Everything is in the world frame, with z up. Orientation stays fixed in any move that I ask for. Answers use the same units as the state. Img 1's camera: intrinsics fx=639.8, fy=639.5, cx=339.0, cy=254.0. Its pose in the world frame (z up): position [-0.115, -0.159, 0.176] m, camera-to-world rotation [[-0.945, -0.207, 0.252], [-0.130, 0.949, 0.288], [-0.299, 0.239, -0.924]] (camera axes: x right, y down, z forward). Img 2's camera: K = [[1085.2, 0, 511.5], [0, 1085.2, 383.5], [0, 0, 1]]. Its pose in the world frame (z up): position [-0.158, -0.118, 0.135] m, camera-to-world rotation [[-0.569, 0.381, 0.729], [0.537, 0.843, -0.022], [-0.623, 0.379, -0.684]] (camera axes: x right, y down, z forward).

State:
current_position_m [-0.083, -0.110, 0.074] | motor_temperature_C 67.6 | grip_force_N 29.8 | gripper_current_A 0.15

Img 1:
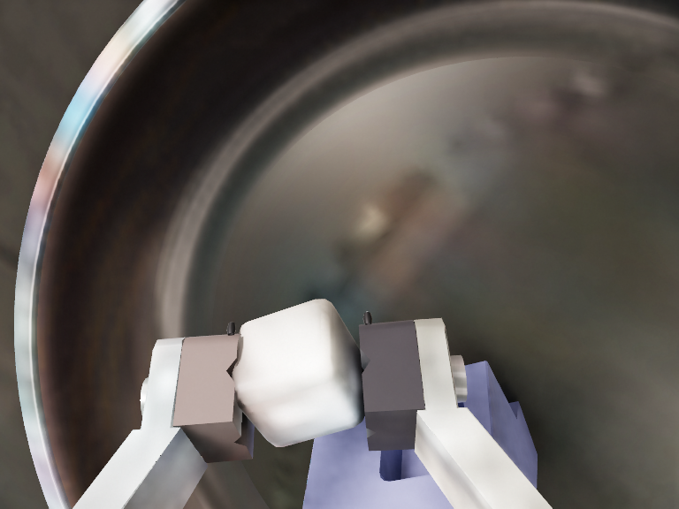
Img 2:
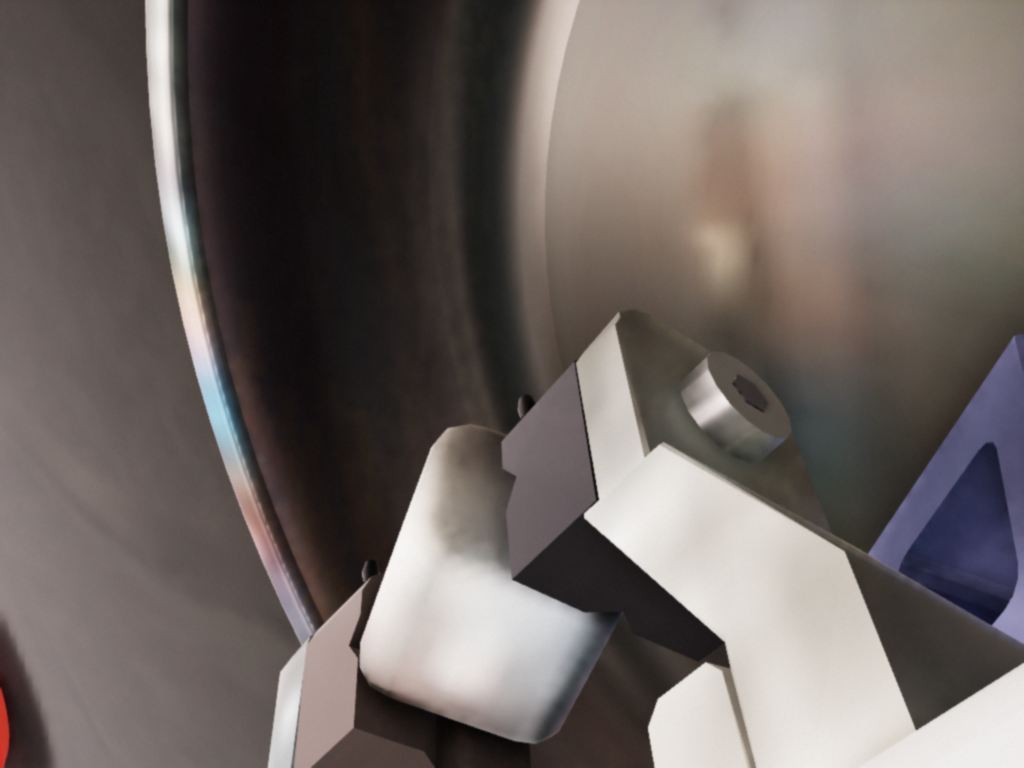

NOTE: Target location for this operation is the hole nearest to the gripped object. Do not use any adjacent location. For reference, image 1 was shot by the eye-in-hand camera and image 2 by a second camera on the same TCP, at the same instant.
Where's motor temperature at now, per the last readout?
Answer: 67.6 C
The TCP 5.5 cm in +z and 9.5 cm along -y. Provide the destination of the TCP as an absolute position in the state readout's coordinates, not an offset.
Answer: [-0.083, -0.205, 0.129]
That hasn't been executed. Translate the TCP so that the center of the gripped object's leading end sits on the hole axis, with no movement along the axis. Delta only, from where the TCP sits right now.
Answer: [-0.005, -0.008, -0.009]
